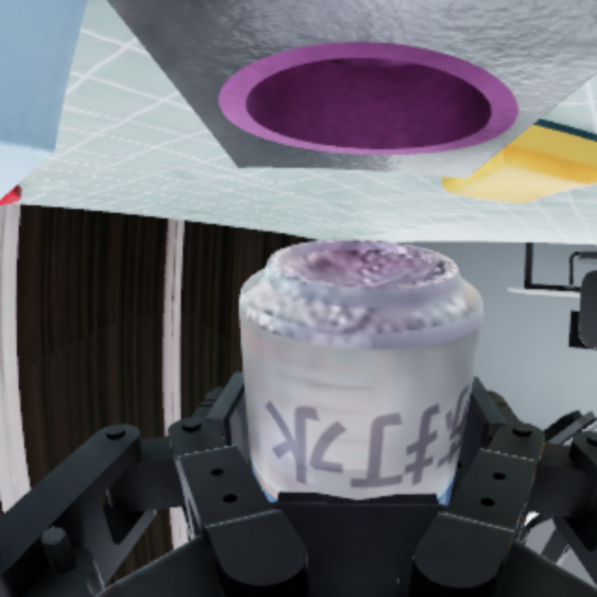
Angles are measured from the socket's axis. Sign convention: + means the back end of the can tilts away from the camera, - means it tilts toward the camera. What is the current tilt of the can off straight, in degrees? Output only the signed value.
+19
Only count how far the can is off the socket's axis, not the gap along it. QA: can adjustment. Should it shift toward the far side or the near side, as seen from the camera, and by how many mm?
Far side, 3.7 mm
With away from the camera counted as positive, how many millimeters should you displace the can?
3.7 mm
